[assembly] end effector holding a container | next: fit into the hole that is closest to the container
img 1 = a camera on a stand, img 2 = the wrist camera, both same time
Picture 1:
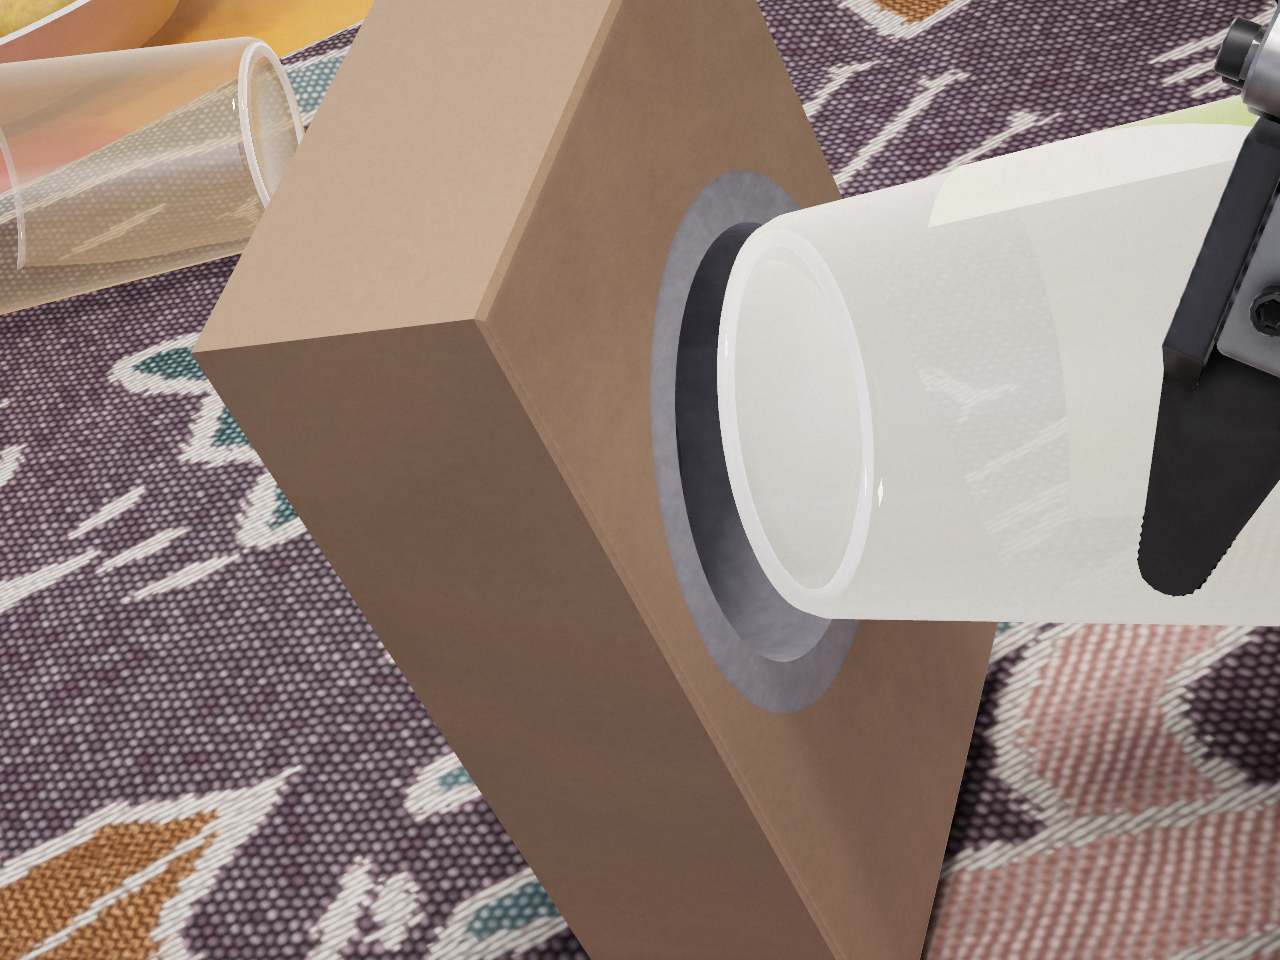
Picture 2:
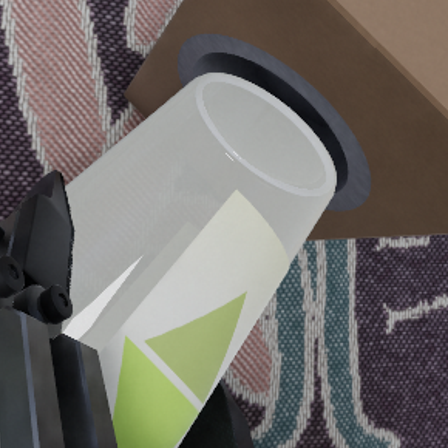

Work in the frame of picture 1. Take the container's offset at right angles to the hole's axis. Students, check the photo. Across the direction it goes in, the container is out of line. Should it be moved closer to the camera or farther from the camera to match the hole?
Farther
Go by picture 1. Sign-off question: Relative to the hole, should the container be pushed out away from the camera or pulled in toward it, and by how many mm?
Out away from the camera, 2.2 mm
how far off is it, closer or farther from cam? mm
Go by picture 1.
closer, 2.2 mm
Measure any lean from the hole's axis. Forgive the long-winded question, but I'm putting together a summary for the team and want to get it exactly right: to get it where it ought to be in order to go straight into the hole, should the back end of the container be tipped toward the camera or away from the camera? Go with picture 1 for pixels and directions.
Toward
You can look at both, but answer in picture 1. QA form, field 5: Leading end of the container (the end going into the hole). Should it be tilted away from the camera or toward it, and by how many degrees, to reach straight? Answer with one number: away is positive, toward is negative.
2°
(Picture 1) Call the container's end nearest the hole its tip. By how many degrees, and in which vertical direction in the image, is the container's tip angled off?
2° down
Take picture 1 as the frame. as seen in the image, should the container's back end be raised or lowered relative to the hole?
it should be lowered.
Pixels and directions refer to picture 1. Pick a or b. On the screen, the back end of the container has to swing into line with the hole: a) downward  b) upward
a
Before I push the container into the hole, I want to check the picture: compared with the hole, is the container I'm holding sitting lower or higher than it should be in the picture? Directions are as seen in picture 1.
higher
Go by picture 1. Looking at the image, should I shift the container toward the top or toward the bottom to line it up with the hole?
Shift it toward the bottom of the image.
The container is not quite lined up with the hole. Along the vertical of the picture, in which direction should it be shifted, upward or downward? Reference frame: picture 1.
Downward
